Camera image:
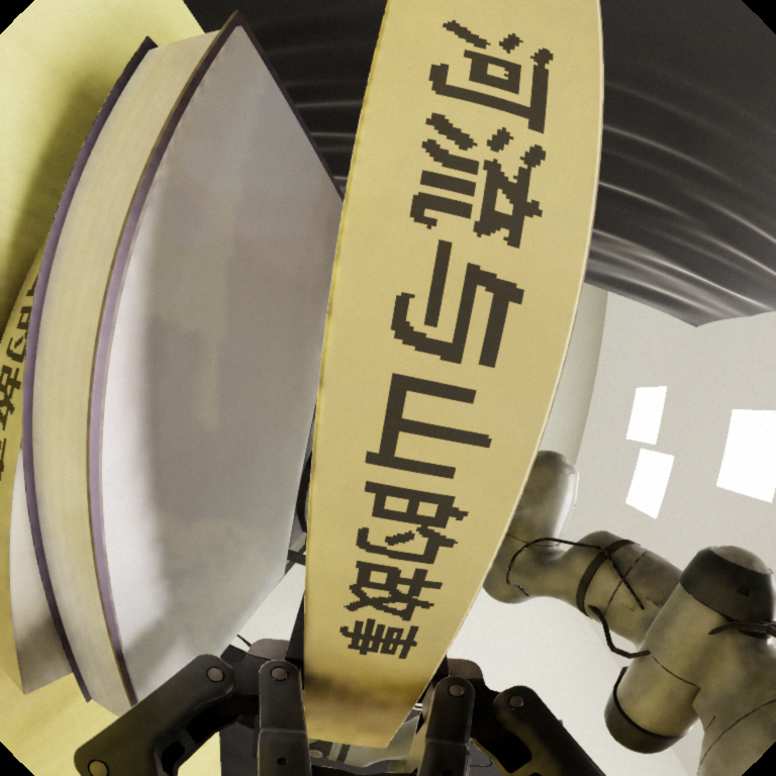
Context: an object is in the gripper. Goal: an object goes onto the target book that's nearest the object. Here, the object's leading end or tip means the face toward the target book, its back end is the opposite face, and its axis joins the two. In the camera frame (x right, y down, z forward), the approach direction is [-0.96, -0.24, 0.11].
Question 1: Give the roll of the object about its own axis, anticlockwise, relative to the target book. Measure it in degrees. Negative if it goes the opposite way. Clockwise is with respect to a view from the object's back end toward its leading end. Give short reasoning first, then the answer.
Across its leading end, its midline runs from (333, 612) to (413, 88)
Matched to the target book, that would run from (323, 651) to (412, 126)
So it's rolled about 14° anticlockwise
So: 14
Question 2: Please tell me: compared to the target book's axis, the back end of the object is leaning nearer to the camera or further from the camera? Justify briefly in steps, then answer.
If it were straight, the object would be seen about 80° from end-on
It's seen about 85° from end-on
Its back end leans 85 - 80 = 5° further from the camera, so its leading end points nearer to the camera
So: further
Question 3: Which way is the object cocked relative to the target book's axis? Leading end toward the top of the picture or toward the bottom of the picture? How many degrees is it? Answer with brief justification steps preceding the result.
Leading end at (359, 413)
30 mm back along its center line: (432, 425)
If it were straight, that would be at (431, 431)
The difference has a component of 6.4 px toward the top of the picture
At about 2.47 px/mm, that's 6.4 / 2.47 = 2.6 mm
Its back end leans asin(2.6 / 30) = 5° that way, so its leading end points toward the bottom of the picture
So: down, 5°
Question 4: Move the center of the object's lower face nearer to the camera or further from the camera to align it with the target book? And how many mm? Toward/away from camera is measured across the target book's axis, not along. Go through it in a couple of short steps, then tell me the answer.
Leading end at (359, 413), target book at (252, 438)
Gap along the axis ≈ 38.6 mm
Pushed straight on, it lands at (274, 390)
Its miss has a component of 8.4 px further from the camera
Scale that way ≈ 0.98 px/mm
Offset = 8.4 / 0.98 = 8.6 mm
So: nearer, 8.6 mm
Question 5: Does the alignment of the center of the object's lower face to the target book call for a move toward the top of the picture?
no
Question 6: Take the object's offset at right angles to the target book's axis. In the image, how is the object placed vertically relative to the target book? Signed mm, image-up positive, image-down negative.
+22.0 mm
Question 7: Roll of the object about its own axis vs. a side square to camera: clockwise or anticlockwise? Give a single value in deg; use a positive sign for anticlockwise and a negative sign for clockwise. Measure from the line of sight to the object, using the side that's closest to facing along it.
23
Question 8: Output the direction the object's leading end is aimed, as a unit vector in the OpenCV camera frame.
[-0.98, -0.17, 0.01]
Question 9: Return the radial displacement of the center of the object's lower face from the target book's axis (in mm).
23.7 mm
